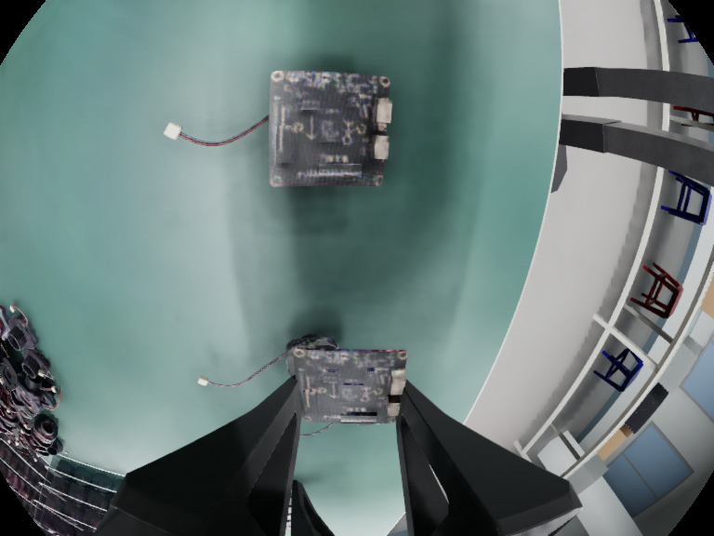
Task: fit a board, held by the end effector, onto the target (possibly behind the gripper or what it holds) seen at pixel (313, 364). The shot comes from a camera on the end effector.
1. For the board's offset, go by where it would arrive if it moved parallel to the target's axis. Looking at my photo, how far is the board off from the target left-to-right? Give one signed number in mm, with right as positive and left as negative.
+12.5 mm
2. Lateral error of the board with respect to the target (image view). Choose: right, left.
Right
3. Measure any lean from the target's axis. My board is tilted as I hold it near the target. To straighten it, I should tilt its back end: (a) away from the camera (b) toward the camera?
a
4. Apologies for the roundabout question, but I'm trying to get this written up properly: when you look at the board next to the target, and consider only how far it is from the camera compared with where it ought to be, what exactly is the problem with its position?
It's too close to the camera
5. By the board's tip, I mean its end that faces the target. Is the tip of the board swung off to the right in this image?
Yes.
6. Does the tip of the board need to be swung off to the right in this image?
No.
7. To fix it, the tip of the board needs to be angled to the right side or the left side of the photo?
It needs to be angled to the left side.
